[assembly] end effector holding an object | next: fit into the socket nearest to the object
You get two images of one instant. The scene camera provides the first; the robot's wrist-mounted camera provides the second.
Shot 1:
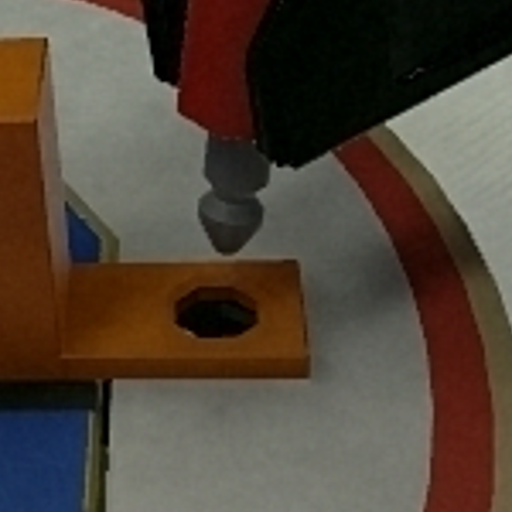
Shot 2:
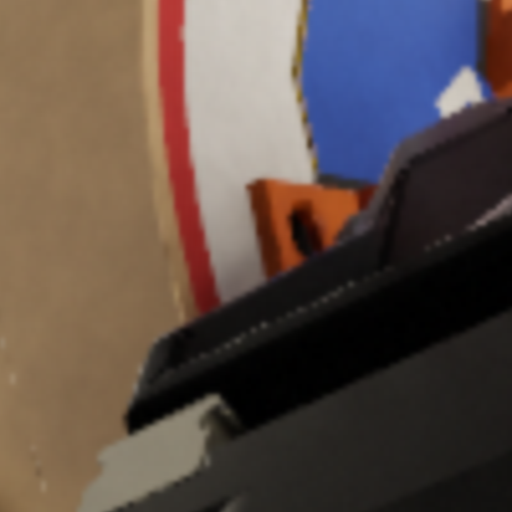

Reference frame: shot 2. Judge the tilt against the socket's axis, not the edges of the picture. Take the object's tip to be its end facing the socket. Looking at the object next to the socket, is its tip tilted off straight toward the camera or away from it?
Its tip is tilted off away from the camera.
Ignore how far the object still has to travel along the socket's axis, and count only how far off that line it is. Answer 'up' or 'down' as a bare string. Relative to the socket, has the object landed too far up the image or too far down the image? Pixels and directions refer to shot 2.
down
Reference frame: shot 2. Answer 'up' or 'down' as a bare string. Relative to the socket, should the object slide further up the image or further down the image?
up
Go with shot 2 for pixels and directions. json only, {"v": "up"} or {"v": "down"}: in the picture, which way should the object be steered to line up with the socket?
{"v": "up"}
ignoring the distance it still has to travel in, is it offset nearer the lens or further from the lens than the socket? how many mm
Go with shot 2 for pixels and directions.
nearer the lens, 1.6 mm
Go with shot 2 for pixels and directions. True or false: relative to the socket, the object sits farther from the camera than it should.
False
